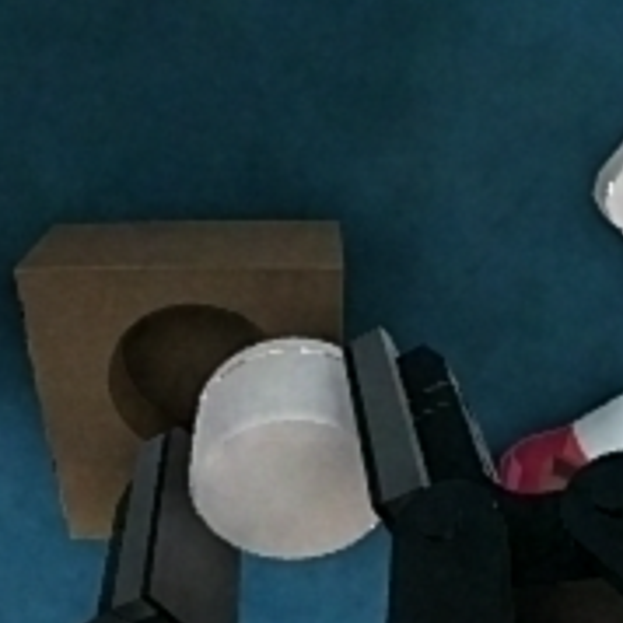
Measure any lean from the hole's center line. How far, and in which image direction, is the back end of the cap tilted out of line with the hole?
4° to the right
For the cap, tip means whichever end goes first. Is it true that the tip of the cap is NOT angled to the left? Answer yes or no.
no
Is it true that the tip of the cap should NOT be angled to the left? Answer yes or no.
yes
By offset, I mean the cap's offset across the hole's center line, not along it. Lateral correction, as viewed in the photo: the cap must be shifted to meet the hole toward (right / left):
Left
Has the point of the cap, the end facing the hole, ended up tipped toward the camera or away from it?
Toward the camera
